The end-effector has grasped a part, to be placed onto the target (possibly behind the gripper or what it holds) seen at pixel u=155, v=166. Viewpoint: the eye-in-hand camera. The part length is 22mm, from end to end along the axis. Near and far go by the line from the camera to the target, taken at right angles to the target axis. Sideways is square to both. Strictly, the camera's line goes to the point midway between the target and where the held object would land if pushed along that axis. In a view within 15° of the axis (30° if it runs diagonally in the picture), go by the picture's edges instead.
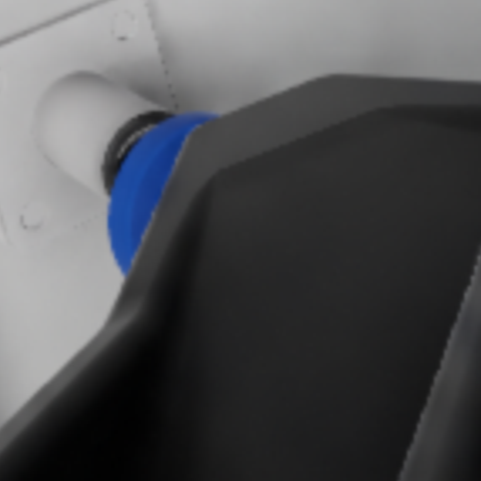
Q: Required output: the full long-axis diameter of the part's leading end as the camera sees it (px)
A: 198 px
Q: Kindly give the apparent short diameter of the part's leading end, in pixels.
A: 161 px
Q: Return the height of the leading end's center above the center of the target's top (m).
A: 0.0042 m
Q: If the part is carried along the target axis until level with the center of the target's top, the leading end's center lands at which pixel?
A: (165, 192)
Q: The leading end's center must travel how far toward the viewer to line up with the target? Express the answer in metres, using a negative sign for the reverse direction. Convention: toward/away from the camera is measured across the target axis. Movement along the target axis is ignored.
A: 0.0019
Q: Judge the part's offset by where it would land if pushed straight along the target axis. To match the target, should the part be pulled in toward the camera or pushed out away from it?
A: Pulled in
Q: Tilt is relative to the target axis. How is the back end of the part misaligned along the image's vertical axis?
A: Tilted up
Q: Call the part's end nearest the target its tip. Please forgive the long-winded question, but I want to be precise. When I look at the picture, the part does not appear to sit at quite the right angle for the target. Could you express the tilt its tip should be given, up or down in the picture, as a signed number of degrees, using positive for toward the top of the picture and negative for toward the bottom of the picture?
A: +7°
